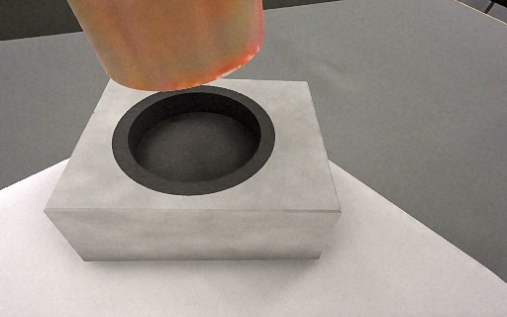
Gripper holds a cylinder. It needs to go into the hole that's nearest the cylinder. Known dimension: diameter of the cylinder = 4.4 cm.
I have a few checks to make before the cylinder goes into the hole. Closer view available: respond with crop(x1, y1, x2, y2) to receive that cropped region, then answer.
crop(90, 0, 340, 250)
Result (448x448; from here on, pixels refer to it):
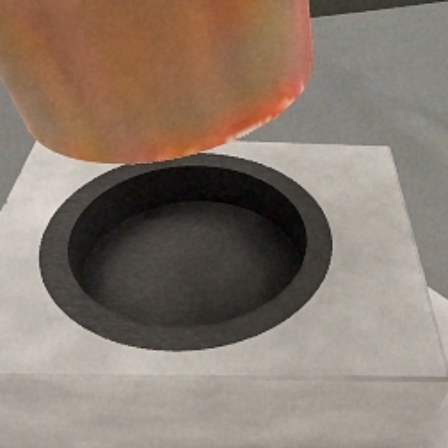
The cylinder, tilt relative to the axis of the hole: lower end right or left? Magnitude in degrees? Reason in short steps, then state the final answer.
Lower end at (170, 78)
10 mm back along its center line: (150, 11)
If it were straight, that would be at (163, 10)
The difference has a component of 12.6 px left
At about 7.32 px/mm, that's 12.6 / 7.32 = 1.7 mm
Its top leans asin(1.7 / 10) = 10° that way, so its lower end points right
So: right, 10 degrees
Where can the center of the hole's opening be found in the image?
(190, 234)
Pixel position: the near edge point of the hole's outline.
(200, 325)
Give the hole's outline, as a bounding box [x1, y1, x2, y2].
[67, 165, 306, 326]
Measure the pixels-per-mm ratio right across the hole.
5.2
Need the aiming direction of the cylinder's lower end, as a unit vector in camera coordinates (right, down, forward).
[0.11, 0.66, 0.74]
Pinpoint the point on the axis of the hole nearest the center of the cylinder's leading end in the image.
(174, 78)
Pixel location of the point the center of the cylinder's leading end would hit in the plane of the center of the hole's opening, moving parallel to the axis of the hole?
(187, 234)
